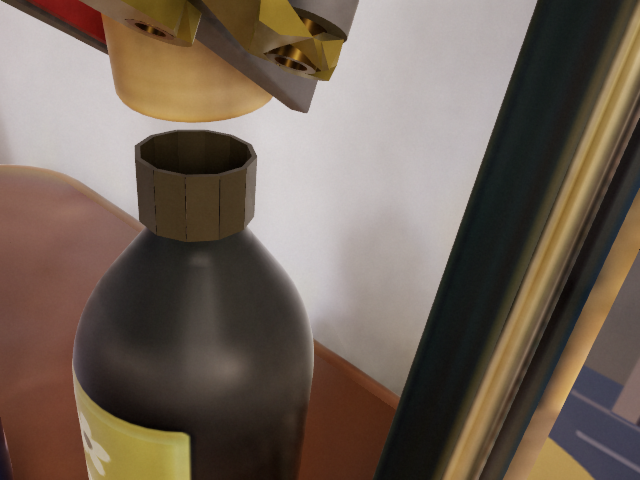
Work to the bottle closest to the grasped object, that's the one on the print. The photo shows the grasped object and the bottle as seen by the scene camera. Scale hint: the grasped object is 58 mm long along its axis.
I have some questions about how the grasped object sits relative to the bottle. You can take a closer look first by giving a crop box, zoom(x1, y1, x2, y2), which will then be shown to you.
zoom(0, 0, 280, 280)
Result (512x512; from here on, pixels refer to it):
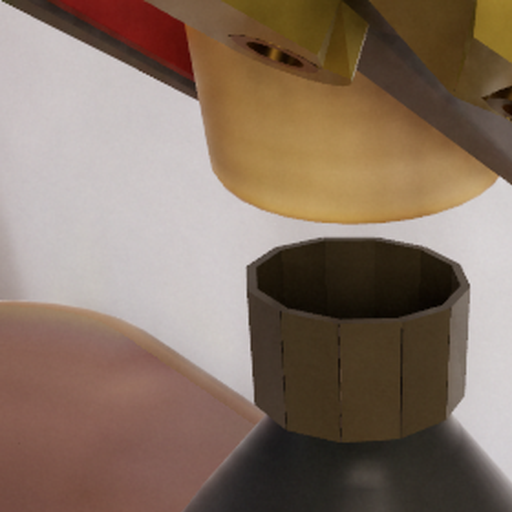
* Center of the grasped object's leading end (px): (363, 160)
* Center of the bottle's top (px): (358, 276)
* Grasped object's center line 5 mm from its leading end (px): (360, 123)
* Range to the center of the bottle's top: 15.4 cm
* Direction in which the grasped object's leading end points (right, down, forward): [-0.06, 0.77, 0.63]
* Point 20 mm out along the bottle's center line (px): (357, 137)
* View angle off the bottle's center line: 67 deg
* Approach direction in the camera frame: [-0.10, 0.85, 0.52]
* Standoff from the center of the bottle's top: 18.8 mm
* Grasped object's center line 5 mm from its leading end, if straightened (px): (362, 121)
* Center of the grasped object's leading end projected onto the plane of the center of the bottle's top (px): (364, 294)
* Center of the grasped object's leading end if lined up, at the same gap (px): (357, 145)

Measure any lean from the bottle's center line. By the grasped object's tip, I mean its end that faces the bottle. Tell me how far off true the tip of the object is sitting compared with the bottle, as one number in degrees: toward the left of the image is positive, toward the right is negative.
-4°

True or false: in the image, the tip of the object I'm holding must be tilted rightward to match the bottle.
False

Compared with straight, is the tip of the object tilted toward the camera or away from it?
The tip is tilted 7° away from the camera.

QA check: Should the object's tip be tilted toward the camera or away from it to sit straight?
The tip should be tilted 7° toward the camera.

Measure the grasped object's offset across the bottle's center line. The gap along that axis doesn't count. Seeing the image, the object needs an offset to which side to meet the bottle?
The left

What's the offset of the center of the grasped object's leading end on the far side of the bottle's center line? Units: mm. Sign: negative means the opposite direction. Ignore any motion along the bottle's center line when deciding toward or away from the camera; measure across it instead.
-6.4

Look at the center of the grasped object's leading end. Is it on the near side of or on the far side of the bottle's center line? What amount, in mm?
6.4 mm to the near side
